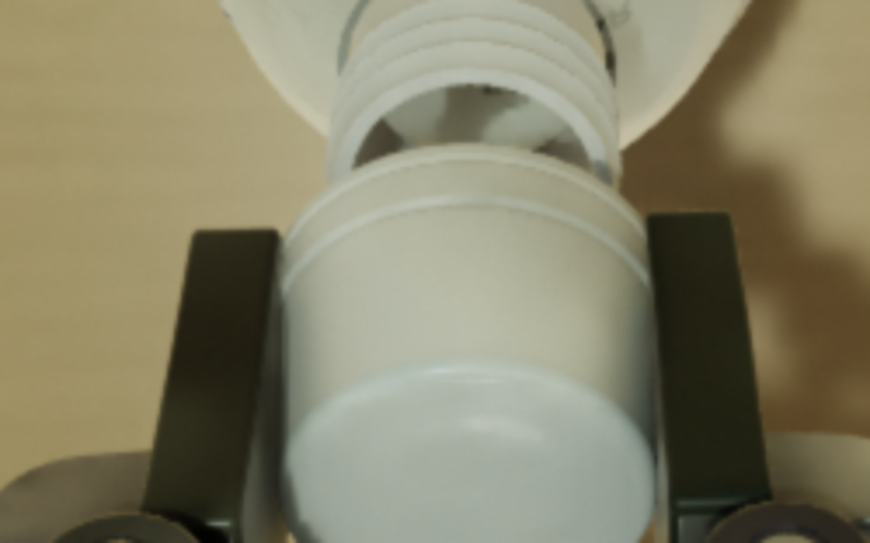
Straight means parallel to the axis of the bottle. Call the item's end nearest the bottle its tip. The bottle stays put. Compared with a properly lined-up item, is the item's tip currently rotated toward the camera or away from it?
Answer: The tip is rotated 8.4° toward the camera.
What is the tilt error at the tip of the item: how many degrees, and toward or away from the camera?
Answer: 8.4° toward the camera
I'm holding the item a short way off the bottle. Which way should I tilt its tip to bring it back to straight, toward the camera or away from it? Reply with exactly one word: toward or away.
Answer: away
